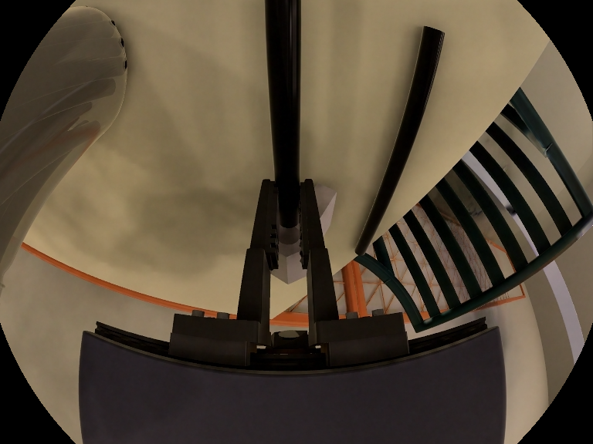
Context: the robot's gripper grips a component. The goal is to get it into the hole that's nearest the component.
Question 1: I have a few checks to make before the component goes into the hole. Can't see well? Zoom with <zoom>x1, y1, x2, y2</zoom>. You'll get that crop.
<zoom>220, 130, 360, 270</zoom>
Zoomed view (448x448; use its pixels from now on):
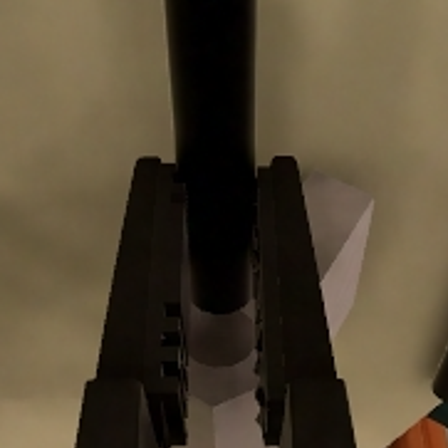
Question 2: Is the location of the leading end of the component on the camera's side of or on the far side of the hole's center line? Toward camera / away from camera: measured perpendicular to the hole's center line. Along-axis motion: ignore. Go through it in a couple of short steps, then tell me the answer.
Leading end at [220, 288], hole at [219, 335]
Gap along the axis ≈ 7.9 mm
Pushed straight in, it lands at [221, 316]
Its miss has a component of 18.8 px away from the camera
Scale that way ≈ 4.53 px/mm
Offset = 18.8 / 4.53 = 4.2 mm
Final answer: far side
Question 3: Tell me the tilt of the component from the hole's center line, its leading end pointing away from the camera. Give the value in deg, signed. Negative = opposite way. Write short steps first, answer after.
Leading end at [220, 288]
30 mm back along its center line: [215, 147]
If it were straight, that would be at [217, 151]
The difference has a component of 4.6 px away from the camera
At about 4.49 px/mm, that's 4.6 / 4.49 = 1.0 mm
Its back end leans asin(1.0 / 30) = 2° that way, so its leading end points towards the camera
Final answer: -2
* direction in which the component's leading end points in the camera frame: [0.00, 0.65, 0.76]
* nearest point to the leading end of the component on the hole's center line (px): [218, 307]
